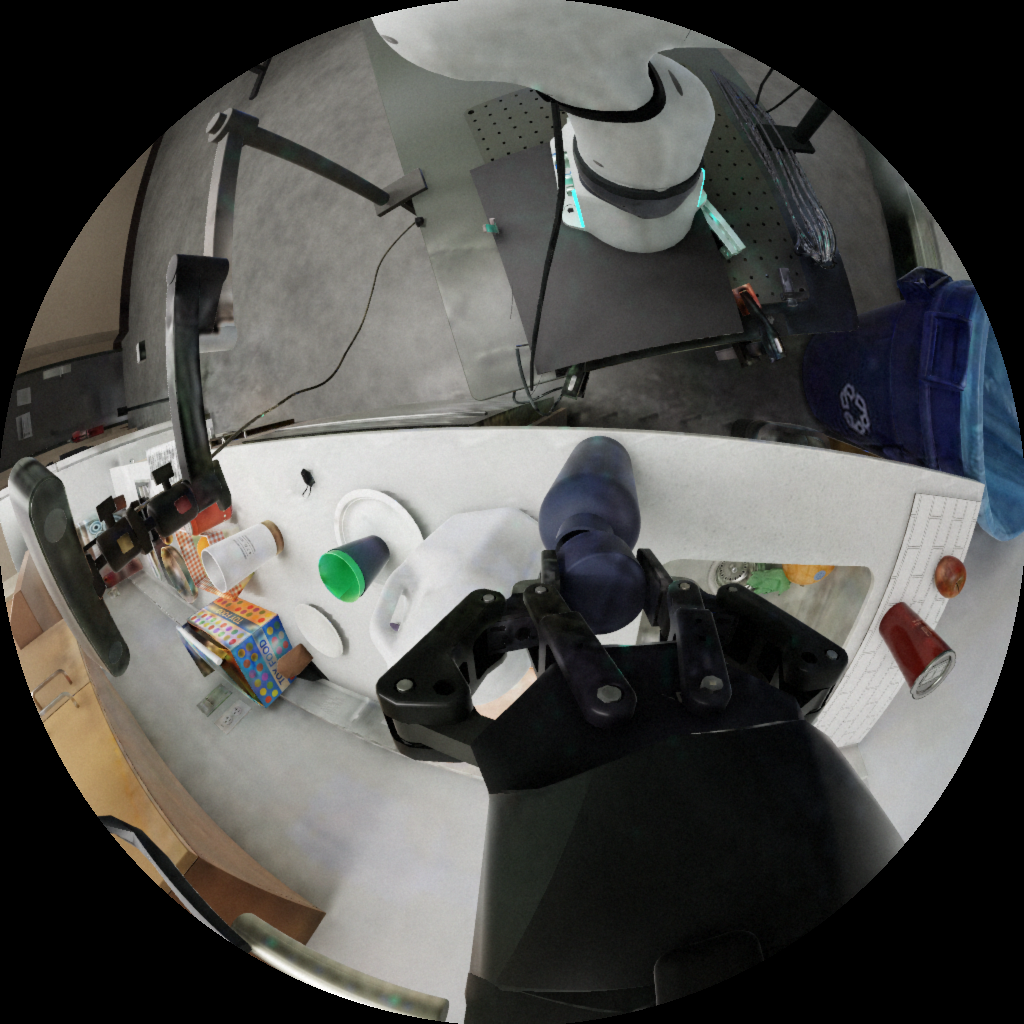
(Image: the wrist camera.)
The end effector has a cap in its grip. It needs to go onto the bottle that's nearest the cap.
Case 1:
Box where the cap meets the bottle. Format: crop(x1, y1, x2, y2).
crop(490, 450, 670, 630)
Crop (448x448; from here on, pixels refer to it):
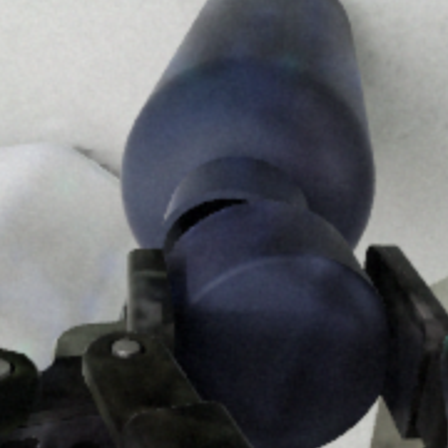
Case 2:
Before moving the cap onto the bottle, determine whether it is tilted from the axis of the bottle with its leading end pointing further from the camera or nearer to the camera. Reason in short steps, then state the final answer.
Leading end at [257, 297]
20 mm back along its center line: [273, 345]
If it were straight, that would be at [248, 352]
The difference has a component of 9.1 px nearer to the camera
At about 4.57 px/mm, that's 9.1 / 4.57 = 2.0 mm
Its back end leans asin(2.0 / 20) = 6° that way, so its leading end points further from the camera
So: further
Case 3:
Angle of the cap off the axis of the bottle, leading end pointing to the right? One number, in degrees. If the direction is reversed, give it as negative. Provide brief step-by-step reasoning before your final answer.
Leading end at [257, 297]
20 mm back along its center line: [273, 345]
If it were straight, that would be at [248, 352]
The difference has a component of 23.2 px to the right
At about 5.44 px/mm, that's 23.2 / 5.44 = 4.3 mm
Its back end leans asin(4.3 / 20) = 12° that way, so its leading end points to the left
So: -12
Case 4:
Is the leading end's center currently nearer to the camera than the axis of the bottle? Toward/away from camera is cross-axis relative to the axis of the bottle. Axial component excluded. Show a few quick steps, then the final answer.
Leading end at [257, 297], bottle at [230, 262]
Gap along the axis ≈ 25.0 mm
Pushed straight on, it lands at [265, 242]
Its miss has a component of 25.5 px nearer to the camera
Scale that way ≈ 3.88 px/mm
Offset = 25.5 / 3.88 = 6.6 mm
So: yes
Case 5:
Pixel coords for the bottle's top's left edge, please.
[152, 248]
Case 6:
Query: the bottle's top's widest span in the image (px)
156
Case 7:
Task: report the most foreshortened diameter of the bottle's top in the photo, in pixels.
138
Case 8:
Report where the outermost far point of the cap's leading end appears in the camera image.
[241, 386]
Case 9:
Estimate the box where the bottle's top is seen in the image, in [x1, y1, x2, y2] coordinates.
[153, 190, 308, 328]
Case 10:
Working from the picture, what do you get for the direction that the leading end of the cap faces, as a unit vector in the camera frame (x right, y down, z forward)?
[0.06, -0.29, 0.96]
